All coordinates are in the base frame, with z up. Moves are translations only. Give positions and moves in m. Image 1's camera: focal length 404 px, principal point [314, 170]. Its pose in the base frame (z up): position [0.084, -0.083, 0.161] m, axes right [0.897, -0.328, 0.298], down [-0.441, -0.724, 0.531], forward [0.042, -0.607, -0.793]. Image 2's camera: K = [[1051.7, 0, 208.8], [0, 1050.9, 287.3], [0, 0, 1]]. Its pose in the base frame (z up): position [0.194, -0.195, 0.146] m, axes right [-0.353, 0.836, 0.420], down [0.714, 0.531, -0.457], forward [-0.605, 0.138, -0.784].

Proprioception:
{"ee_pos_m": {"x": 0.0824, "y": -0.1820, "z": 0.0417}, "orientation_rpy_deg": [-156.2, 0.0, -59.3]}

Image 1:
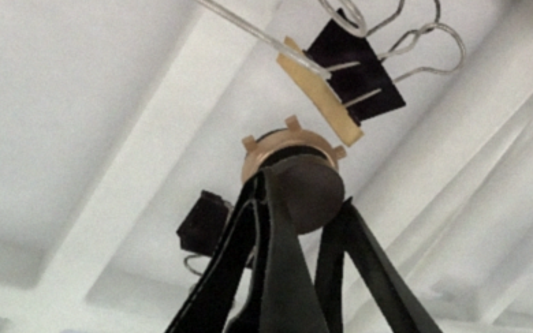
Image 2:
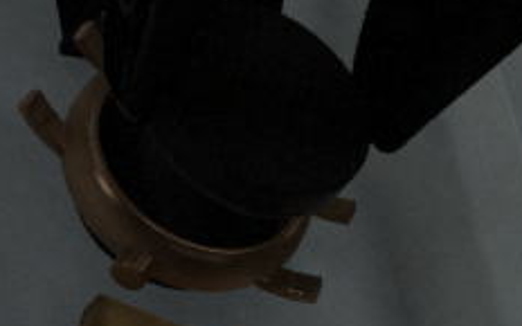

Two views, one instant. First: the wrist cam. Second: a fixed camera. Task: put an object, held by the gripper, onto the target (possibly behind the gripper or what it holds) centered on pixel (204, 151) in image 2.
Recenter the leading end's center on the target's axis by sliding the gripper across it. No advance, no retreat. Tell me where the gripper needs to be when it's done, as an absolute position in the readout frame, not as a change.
{"x": 0.0826, "y": -0.1843, "z": 0.0417}
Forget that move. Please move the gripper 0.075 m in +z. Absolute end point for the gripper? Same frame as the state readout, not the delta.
{"x": 0.0824, "y": -0.1820, "z": 0.1167}
